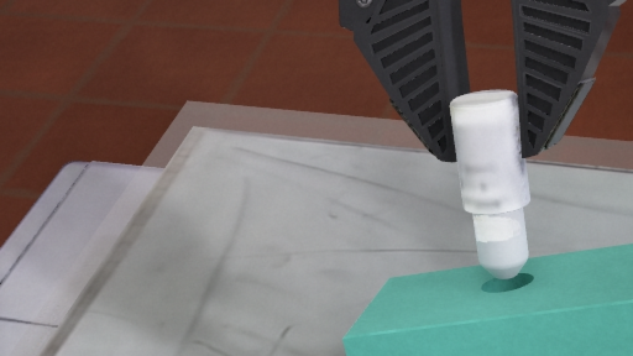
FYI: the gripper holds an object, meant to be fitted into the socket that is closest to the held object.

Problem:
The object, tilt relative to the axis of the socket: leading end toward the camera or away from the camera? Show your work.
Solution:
Leading end at [505, 275]
50 mm back along its center line: [484, 103]
If it were straight, that would be at [466, 105]
The difference has a component of 1.5 px toward the camera
At about 0.63 px/mm, that's 1.5 / 0.63 = 2.4 mm
Its back end leans asin(2.4 / 50) = 3° that way, so its leading end points away from the camera
Answer: Away
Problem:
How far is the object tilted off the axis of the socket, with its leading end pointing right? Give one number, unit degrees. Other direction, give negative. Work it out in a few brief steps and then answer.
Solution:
Leading end at [505, 275]
50 mm back along its center line: [484, 103]
If it were straight, that would be at [466, 105]
The difference has a component of 17.1 px right
At about 3.69 px/mm, that's 17.1 / 3.69 = 4.6 mm
Its back end leans asin(4.6 / 50) = 5° that way, so its leading end points left
Answer: -5
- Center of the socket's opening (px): [507, 282]
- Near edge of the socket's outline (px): [509, 290]
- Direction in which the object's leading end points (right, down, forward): [0.16, 0.95, 0.26]
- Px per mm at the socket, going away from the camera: 1.1
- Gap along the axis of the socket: 1.9 mm
